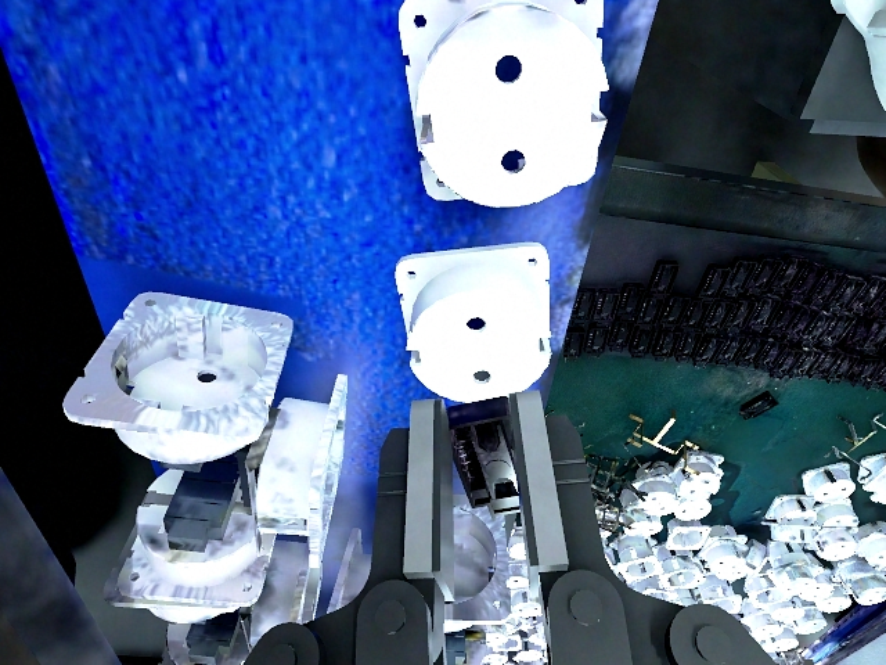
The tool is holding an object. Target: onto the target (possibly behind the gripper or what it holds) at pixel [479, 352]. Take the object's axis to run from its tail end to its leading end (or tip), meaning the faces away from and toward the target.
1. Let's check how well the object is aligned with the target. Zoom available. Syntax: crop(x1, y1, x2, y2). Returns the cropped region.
crop(310, 180, 680, 550)
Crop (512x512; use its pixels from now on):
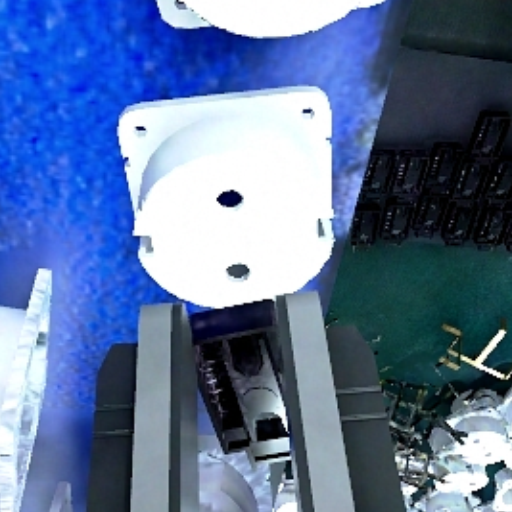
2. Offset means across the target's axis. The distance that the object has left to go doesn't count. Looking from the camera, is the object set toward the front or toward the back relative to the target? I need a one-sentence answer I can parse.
It is set toward the back.
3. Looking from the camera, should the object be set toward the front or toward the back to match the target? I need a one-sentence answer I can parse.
It should be set toward the front.
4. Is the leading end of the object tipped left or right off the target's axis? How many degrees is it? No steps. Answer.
1° right
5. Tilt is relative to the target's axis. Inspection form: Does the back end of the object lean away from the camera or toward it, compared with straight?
The back end leans 5° toward the camera.
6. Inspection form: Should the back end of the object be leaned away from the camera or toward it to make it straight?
The back end should be leaned 5° away from the camera.
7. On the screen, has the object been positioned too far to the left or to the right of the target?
It has been positioned too far to the right.
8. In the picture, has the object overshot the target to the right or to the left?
It has overshot to the right.
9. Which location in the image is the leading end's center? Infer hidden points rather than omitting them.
(252, 372)
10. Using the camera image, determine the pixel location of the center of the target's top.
(234, 238)
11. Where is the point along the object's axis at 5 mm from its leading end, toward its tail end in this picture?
(253, 392)
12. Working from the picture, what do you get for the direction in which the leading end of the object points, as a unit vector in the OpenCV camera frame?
[0.04, -0.54, 0.84]
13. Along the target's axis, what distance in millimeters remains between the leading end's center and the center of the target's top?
25.9 mm
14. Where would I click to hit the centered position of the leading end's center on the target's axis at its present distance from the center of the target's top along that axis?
(240, 330)
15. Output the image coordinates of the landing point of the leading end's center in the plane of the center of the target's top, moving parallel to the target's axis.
(244, 279)
